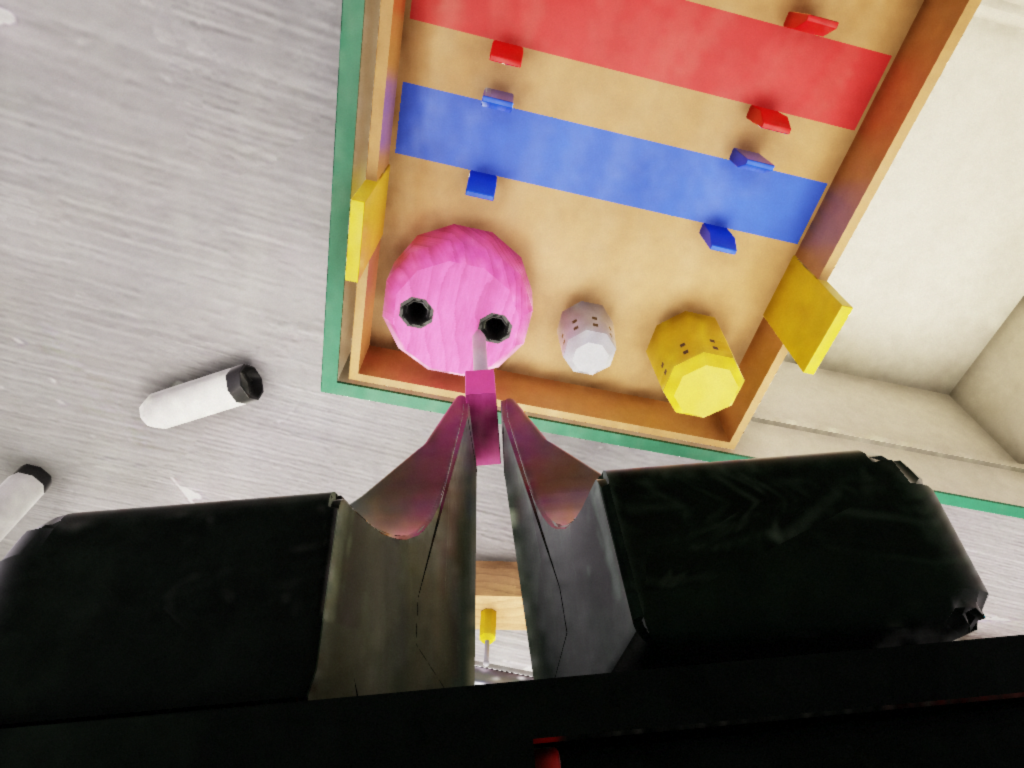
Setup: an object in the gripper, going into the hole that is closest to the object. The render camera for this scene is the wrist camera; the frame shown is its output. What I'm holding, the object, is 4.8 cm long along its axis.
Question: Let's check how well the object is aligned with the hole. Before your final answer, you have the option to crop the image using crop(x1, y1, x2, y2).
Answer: crop(420, 300, 520, 400)
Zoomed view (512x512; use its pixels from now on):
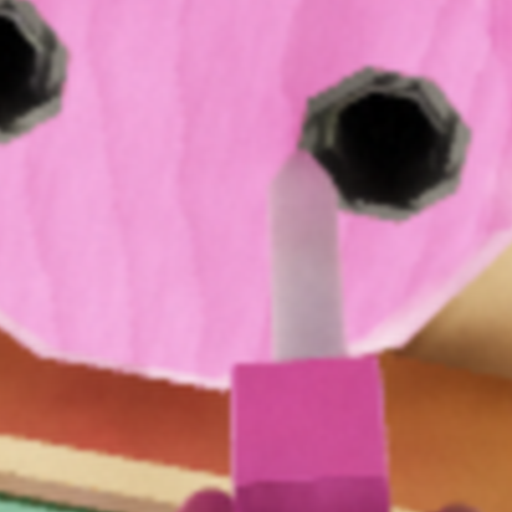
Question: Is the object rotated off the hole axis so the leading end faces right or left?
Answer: left
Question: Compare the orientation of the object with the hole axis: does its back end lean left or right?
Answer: right
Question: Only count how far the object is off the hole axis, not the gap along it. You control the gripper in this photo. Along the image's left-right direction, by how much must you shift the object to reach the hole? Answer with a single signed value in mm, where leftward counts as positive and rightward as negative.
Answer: -5 mm
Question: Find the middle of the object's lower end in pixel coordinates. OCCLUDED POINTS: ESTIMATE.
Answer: [300, 161]
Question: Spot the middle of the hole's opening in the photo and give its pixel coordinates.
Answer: [383, 146]
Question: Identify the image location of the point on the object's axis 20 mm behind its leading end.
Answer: [309, 344]
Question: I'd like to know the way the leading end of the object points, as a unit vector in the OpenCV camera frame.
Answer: [-0.07, -0.56, 0.82]
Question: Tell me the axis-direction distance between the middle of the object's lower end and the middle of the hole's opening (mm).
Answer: 2
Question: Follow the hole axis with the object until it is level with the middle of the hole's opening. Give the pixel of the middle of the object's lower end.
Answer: [301, 147]
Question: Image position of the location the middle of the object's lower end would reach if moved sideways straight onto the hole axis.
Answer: [382, 160]
